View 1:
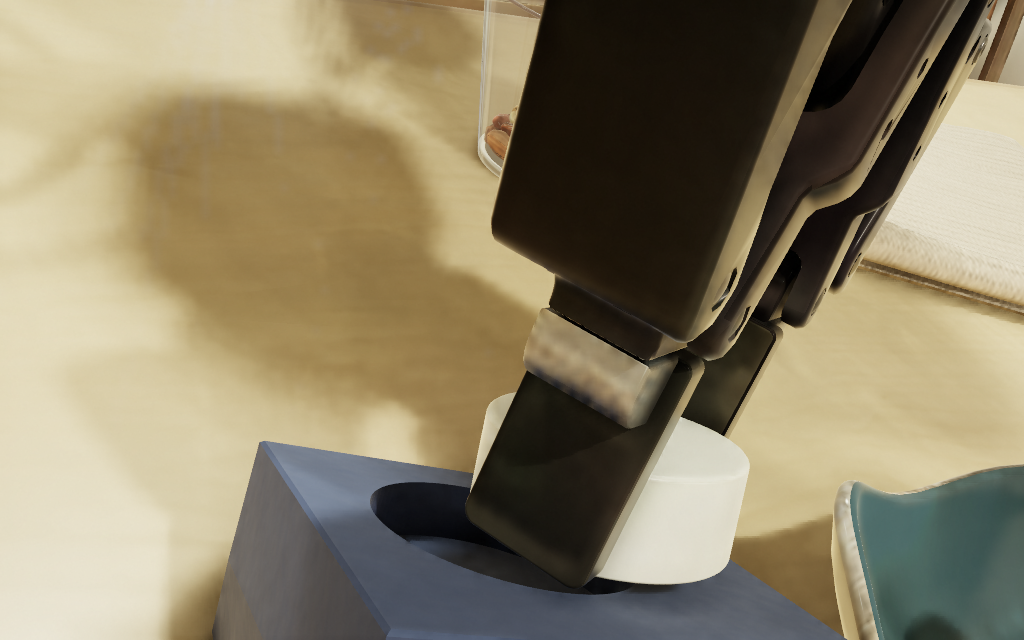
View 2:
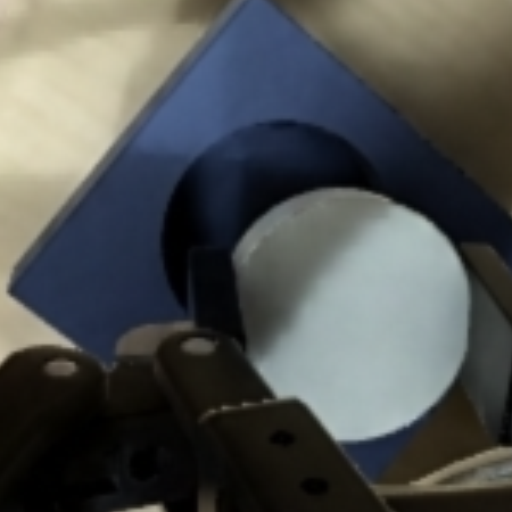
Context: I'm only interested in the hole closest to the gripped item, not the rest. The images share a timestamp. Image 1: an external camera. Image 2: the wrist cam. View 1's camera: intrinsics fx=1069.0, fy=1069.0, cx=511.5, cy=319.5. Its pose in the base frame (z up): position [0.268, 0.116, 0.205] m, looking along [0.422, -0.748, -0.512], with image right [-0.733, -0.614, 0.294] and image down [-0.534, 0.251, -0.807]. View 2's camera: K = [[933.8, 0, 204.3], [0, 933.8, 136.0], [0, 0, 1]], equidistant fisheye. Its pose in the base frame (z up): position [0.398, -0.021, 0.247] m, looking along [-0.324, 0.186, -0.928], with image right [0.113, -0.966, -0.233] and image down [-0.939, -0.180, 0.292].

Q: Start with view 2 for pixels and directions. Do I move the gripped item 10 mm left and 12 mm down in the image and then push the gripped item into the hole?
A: Not yet. That move goes the wrong way. Tilt the gripped item's back end 6 degrees right and 3 degrees down in the image, pivoting on its leading end. Move the gripped item 10 mm left and 12 mm up in the image. Then push it straight in.
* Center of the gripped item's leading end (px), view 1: (597, 525)
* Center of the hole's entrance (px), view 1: (504, 533)
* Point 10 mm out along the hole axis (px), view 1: (521, 475)
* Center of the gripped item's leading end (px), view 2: (336, 304)
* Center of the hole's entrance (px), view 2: (281, 240)
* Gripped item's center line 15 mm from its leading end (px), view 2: (351, 321)
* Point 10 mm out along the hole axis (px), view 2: (293, 250)
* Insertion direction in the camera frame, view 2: [-0.15, -0.07, 0.99]
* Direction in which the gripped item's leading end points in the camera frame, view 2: [-0.03, -0.02, 1.00]
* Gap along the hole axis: 4 mm
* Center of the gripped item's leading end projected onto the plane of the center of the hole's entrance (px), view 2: (330, 298)
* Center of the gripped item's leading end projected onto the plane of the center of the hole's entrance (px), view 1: (590, 549)
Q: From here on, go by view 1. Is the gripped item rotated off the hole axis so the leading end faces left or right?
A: Right
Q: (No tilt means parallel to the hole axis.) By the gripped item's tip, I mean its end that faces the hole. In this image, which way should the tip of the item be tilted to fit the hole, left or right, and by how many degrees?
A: Left, 5 degrees
